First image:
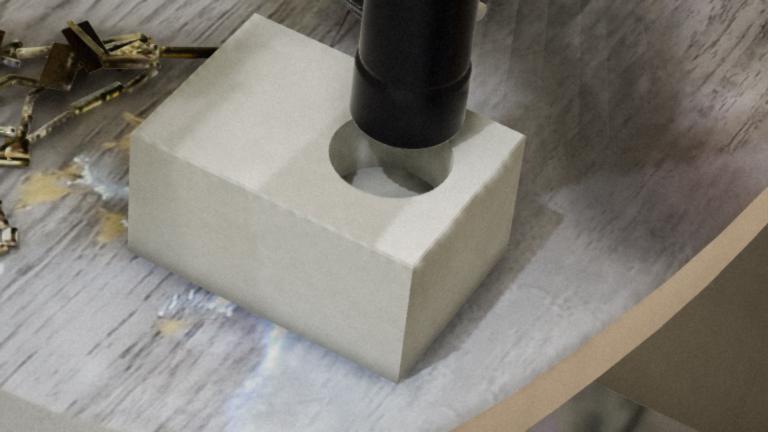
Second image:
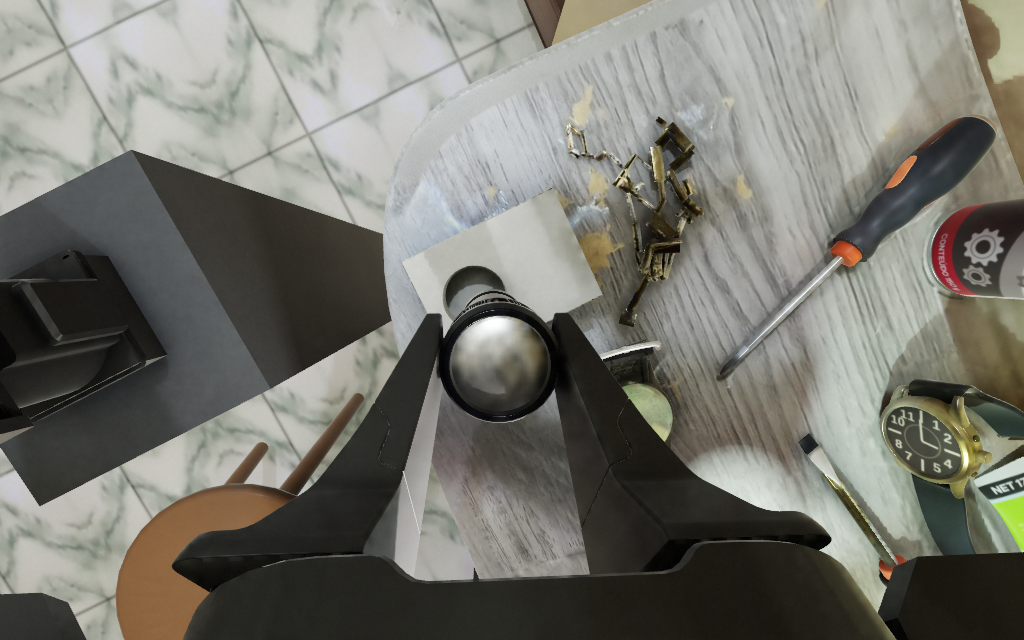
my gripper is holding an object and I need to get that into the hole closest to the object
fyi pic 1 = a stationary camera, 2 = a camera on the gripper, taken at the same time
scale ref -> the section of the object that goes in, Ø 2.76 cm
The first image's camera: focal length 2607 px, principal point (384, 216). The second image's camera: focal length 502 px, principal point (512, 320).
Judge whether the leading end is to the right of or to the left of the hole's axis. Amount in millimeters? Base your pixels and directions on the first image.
2 mm right

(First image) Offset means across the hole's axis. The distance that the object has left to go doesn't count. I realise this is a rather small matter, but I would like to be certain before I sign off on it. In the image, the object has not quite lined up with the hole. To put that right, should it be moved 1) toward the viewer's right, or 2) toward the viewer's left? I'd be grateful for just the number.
2

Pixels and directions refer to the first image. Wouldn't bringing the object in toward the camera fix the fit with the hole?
Yes

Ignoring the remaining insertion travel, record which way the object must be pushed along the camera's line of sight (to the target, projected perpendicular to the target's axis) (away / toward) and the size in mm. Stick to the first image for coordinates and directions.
Toward, 12 mm

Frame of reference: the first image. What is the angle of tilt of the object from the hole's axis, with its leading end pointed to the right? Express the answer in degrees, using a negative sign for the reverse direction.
0
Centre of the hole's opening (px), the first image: (391, 154)
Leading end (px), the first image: (406, 111)
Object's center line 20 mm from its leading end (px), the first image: (415, 47)
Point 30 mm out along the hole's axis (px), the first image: (402, 58)
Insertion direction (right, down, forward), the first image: [-0.08, 0.71, 0.70]
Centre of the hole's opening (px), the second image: (474, 297)
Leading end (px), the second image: (492, 319)
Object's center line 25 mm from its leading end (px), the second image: (494, 326)
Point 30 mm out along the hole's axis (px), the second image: (473, 302)
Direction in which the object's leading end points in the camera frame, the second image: [-0.06, -0.11, 0.99]
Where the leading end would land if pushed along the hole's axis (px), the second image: (492, 318)
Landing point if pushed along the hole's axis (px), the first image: (405, 120)
